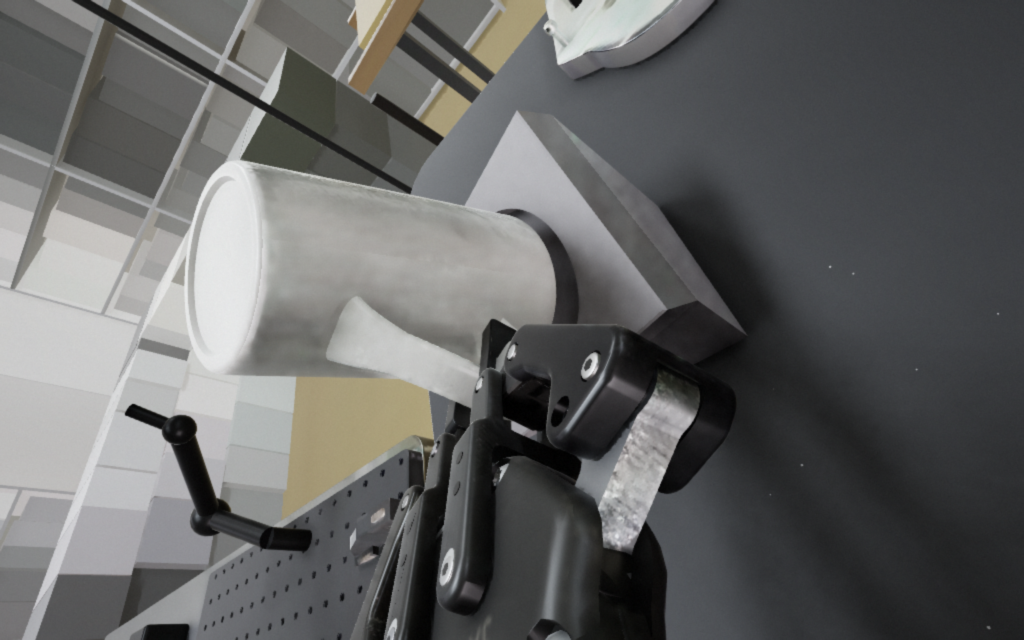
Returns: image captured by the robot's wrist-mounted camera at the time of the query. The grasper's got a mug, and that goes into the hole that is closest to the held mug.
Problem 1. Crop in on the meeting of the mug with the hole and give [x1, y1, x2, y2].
[70, 10, 640, 580]
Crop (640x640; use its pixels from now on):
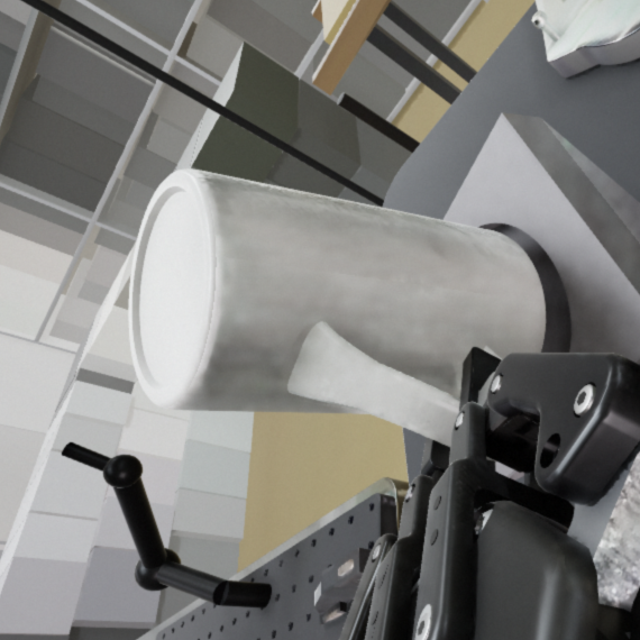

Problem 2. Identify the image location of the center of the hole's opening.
(499, 318)

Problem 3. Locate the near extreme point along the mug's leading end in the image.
(547, 311)

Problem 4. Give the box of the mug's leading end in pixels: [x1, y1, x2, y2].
[413, 230, 547, 415]

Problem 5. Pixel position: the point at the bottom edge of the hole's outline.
(517, 409)

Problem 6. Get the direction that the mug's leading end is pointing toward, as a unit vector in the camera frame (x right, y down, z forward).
[0.67, 0.05, 0.74]

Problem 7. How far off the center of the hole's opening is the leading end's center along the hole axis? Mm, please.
16.5 mm

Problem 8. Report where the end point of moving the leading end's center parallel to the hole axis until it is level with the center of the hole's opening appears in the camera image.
(499, 317)

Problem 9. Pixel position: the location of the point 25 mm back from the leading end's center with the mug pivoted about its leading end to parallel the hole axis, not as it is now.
(427, 331)

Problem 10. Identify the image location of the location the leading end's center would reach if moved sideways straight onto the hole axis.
(472, 323)

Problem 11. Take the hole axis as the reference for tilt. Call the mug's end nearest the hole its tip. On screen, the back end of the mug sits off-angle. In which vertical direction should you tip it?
Down

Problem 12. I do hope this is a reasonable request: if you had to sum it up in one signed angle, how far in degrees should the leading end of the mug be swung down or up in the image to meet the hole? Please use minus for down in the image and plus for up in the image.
+12°

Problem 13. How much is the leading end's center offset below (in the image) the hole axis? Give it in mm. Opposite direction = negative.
-0.1

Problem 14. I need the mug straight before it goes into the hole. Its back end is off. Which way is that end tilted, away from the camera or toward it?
Toward the camera.

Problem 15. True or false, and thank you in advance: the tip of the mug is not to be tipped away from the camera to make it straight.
True
